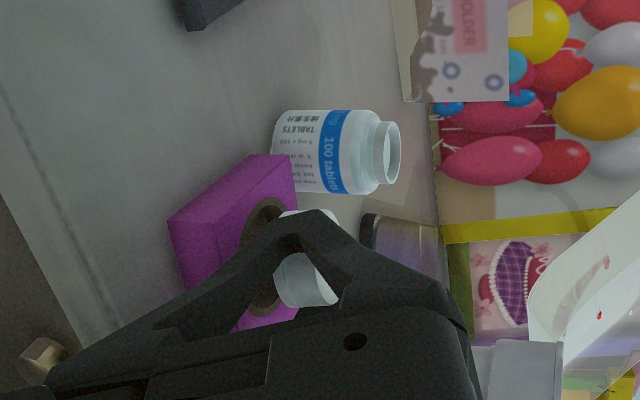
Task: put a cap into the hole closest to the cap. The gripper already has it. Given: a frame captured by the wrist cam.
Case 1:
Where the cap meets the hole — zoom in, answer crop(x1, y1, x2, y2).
crop(170, 150, 360, 340)
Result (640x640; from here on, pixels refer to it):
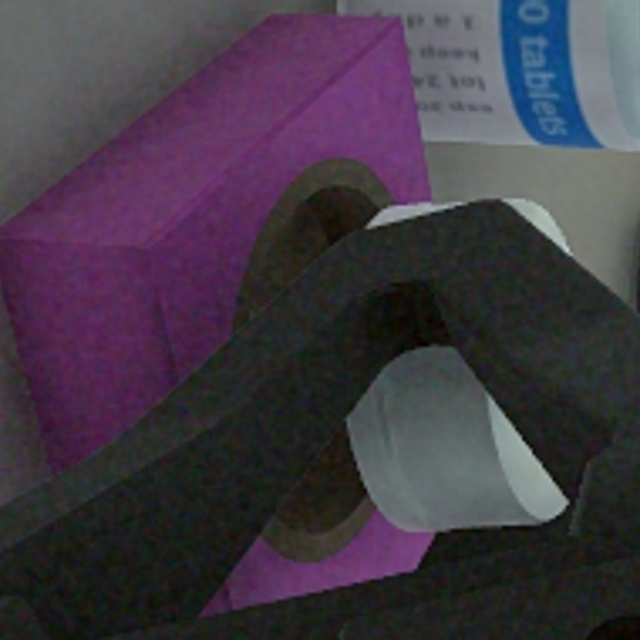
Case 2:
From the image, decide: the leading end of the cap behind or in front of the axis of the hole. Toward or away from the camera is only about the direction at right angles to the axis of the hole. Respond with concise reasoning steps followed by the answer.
Leading end at (409, 367), hole at (332, 358)
Gap along the axis ≈ 8.6 mm
Pushed straight in, it lands at (320, 359)
Its miss has a component of 11.5 px toward the viewer
Scale that way ≈ 5.37 px/mm
Offset = 11.5 / 5.37 = 2.1 mm
Final answer: In front
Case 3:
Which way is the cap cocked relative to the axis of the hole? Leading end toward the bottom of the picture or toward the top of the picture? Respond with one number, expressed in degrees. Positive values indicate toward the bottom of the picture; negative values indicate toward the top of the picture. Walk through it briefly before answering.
Leading end at (409, 367)
10 mm back along its center line: (520, 360)
If it were straight, that would be at (518, 377)
The difference has a component of 16.6 px toward the top of the picture
At about 12.09 px/mm, that's 16.6 / 12.09 = 1.4 mm
Its back end leans asin(1.4 / 10) = 8° that way, so its leading end points toward the bottom of the picture
Final answer: +8
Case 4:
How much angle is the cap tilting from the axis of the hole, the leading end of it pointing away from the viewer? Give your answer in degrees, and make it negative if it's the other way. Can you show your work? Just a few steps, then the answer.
If it were straight, the cap would be seen about 65° from end-on
It's seen about 67° from end-on
Its back end leans 67 - 65 = 2° away from the viewer, so its leading end points toward the viewer
Final answer: -2
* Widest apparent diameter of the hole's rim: 351 px
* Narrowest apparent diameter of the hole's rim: 162 px
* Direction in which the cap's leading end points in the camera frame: [-0.94, 0.09, 0.34]
